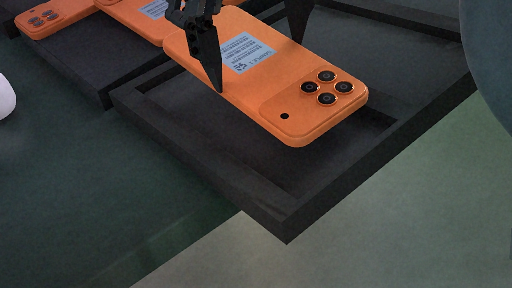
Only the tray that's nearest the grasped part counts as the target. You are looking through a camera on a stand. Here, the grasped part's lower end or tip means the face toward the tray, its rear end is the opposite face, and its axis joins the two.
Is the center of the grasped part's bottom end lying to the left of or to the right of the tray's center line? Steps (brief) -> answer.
Lower end at (259, 72), tray at (251, 104)
Gap along the axis ≈ 25.1 mm
Pushed straight in, it lands at (265, 99)
Its miss has a component of 15.2 px to the right
Scale that way ≈ 1.27 px/mm
Offset = 15.2 / 1.27 = 12.0 mm
So: Right

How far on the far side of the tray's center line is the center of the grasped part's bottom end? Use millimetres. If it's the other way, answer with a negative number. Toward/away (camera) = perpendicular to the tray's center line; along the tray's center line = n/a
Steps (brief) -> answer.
Lower end at (259, 72), tray at (251, 104)
Gap along the axis ≈ 25.1 mm
Pushed straight in, it lands at (265, 99)
Its miss has a component of 1.3 px further from the camera
Scale that way ≈ 0.69 px/mm
Offset = 1.3 / 0.69 = 1.9 mm
So: 1.9

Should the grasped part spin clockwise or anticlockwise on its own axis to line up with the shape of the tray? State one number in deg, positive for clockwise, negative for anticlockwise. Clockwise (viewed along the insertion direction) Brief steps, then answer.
Across its lower end, its midline runs from (220, 96) to (295, 50)
Matched to the tray, that would run from (220, 96) to (296, 51)
So it's rolled about 1° anticlockwise
So: 1

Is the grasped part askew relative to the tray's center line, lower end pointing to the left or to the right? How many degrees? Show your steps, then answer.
Lower end at (259, 72)
10 mm back along its center line: (258, 62)
If it were straight, that would be at (257, 61)
The difference has a component of 1.4 px to the right
At about 1.33 px/mm, that's 1.4 / 1.33 = 1.1 mm
Its rear end leans asin(1.1 / 10) = 6° that way, so its lower end points to the left
So: 6 deg left

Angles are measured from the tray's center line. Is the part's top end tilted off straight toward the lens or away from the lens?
Toward the lens, 10 degrees.

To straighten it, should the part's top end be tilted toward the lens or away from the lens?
Away from the lens, 10 degrees.
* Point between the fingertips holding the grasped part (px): (258, 72)
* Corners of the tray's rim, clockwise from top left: (132, 89), (220, 41), (402, 123), (297, 200)
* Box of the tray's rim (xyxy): [132, 41, 402, 200]
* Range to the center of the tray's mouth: 47.5 cm
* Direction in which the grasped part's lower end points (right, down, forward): [0.07, 0.69, 0.72]
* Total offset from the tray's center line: 12.1 mm
